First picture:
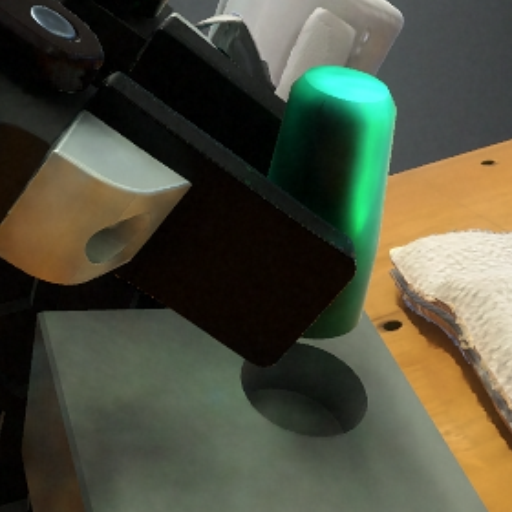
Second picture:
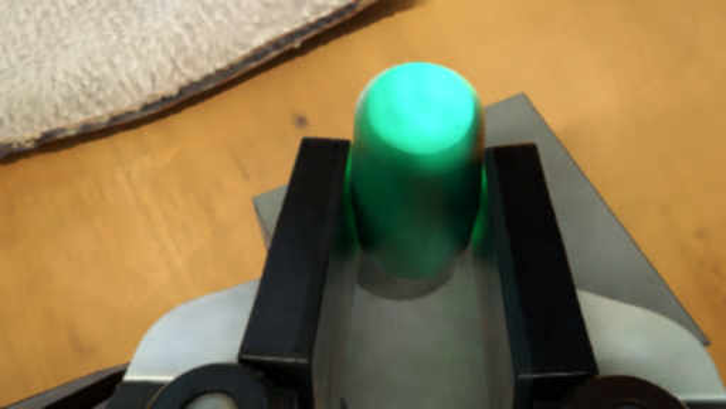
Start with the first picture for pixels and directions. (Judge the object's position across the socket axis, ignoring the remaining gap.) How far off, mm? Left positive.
5 mm

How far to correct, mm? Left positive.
-5 mm

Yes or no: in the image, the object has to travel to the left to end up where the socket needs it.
No

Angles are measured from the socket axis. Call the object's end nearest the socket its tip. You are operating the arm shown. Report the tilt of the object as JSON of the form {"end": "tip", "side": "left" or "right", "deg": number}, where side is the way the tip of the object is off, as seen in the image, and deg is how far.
{"end": "tip", "side": "right", "deg": 6}

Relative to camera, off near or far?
Near

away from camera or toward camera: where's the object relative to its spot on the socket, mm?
toward camera, 2 mm

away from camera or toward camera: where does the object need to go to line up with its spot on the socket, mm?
away from camera, 2 mm
